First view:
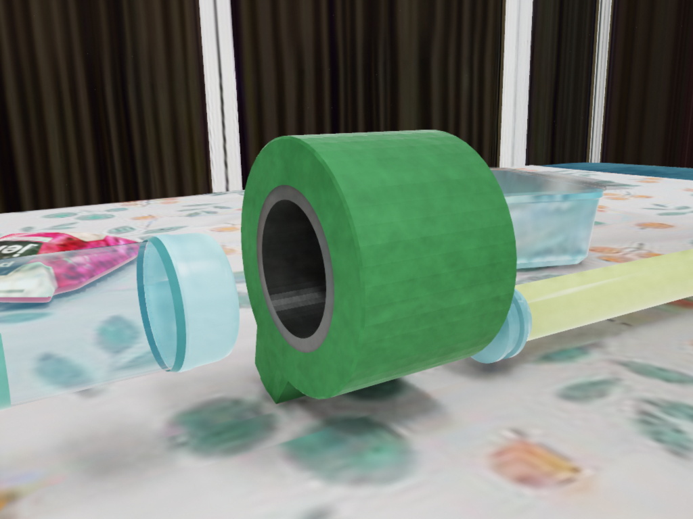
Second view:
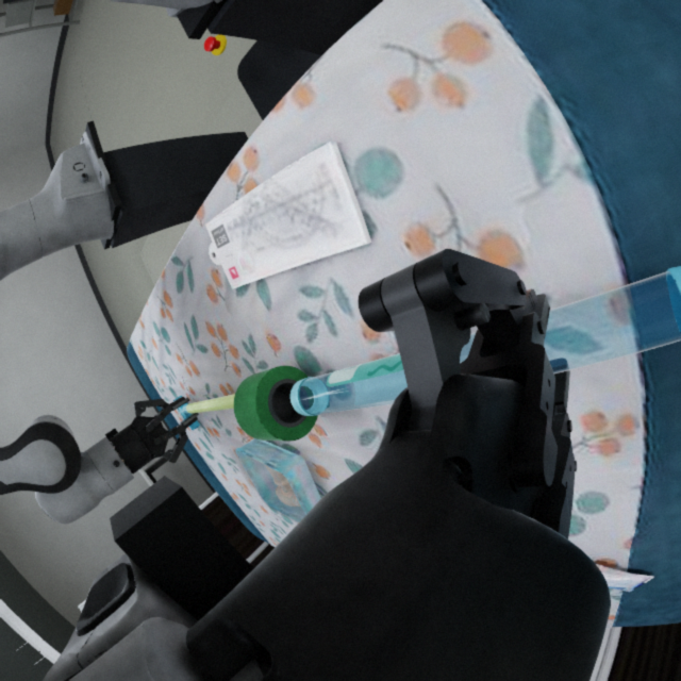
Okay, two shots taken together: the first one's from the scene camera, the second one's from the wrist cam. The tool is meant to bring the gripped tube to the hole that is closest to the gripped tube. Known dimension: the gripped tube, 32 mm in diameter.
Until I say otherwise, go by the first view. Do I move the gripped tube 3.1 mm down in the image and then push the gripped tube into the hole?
No. That move goes the wrong way. Shift the gripped tube 3.1 mm up in the image. Then slide it straight in.
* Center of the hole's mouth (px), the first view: (291, 269)
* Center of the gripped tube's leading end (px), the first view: (216, 294)
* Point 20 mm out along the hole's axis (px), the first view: (217, 281)
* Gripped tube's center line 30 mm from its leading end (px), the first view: (84, 318)
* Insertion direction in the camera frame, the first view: [0.85, -0.14, 0.51]
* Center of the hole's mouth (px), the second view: (289, 403)
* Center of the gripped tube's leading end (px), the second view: (304, 397)
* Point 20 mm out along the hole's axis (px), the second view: (302, 401)
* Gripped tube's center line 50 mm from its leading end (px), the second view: (343, 390)
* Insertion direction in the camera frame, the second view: [-0.66, 0.23, 0.71]
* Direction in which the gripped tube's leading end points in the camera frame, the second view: [-0.66, 0.24, 0.72]
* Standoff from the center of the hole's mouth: 20.8 mm
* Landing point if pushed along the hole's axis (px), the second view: (290, 400)
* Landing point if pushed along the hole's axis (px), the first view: (293, 281)

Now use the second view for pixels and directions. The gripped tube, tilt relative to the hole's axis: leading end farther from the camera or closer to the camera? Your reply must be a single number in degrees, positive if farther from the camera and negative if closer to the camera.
+1

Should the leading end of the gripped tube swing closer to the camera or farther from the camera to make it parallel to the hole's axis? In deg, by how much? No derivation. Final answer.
Closer, 1 degree
